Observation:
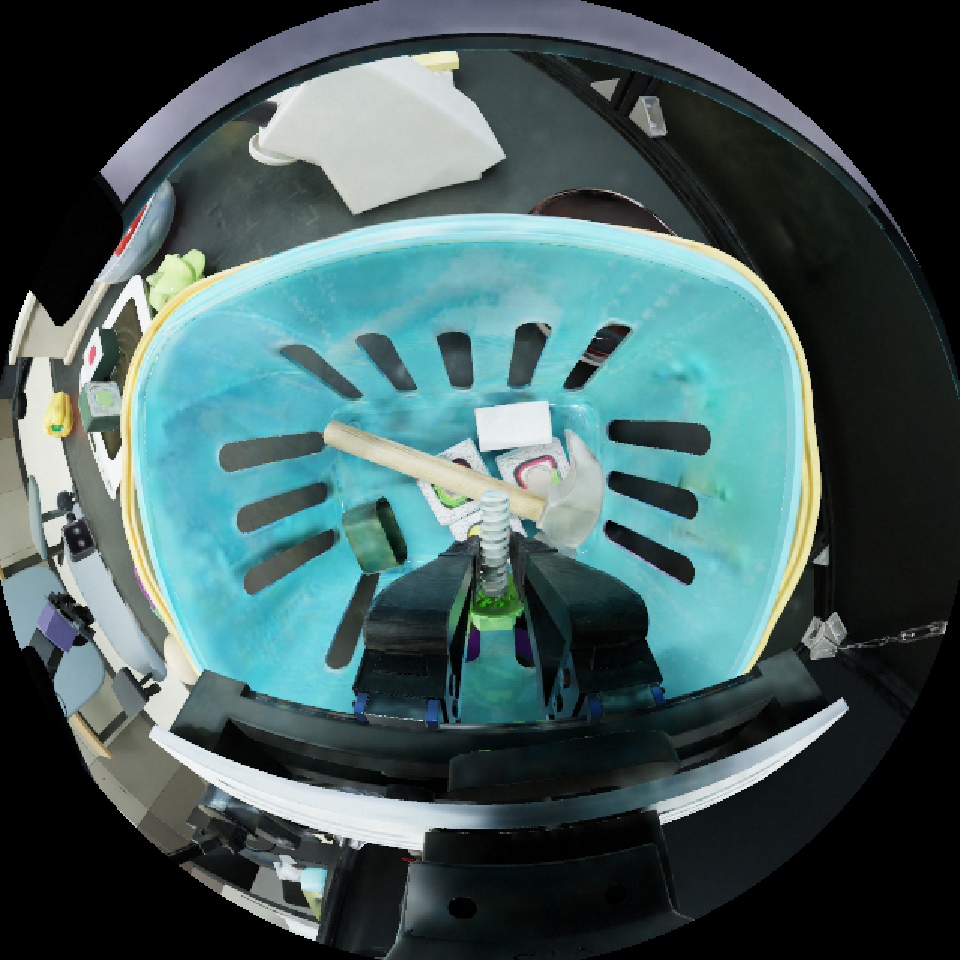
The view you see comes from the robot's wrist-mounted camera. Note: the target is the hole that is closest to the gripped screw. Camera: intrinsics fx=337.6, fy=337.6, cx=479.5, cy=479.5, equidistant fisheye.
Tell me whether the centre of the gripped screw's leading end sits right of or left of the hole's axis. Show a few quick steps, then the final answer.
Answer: Leading end at (493, 613), hole at (504, 672)
Gap along the axis ≈ 54.4 mm
Pushed straight in, it lands at (492, 693)
Its miss has a component of 11.0 px left
Scale that way ≈ 1.8 px/mm
Offset = 11.0 / 1.8 = 6.1 mm
Answer: Left
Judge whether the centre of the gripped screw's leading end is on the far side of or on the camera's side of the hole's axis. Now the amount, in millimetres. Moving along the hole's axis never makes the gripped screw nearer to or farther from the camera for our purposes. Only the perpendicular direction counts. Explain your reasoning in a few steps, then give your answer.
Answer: Leading end at (493, 613), hole at (504, 672)
Gap along the axis ≈ 54.4 mm
Pushed straight in, it lands at (492, 693)
Its miss has a component of 21.4 px towards the camera
Scale that way ≈ 1.19 px/mm
Offset = 21.4 / 1.19 = 18.0 mm
Answer: Camera's side, 18.0 mm
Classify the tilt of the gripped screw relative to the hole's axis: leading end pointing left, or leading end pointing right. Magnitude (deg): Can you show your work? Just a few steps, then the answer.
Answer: Leading end at (493, 613)
50 mm back along its center line: (494, 515)
If it were straight, that would be at (493, 509)
The difference has a component of 1.3 px right
At about 2.52 px/mm, that's 1.3 / 2.52 = 0.5 mm
Its rear end leans asin(0.5 / 50) = 1° that way, so its leading end points left
Answer: Left, 1 deg
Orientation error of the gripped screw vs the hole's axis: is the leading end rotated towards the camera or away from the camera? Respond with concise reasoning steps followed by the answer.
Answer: Leading end at (493, 613)
50 mm back along its center line: (494, 515)
If it were straight, that would be at (493, 509)
The difference has a component of 5.1 px towards the camera
At about 0.69 px/mm, that's 5.1 / 0.69 = 7.4 mm
Its rear end leans asin(7.4 / 50) = 9° that way, so its leading end points away from the camera
Answer: Away
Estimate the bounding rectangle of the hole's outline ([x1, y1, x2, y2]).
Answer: [473, 653, 534, 693]
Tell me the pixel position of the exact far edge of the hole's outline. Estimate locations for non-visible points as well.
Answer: (504, 653)
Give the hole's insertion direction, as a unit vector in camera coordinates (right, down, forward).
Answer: [0.01, 0.98, 0.18]
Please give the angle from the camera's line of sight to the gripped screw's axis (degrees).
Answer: 48 deg
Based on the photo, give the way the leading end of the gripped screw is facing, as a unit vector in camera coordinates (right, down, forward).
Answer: [0.01, 0.95, 0.32]
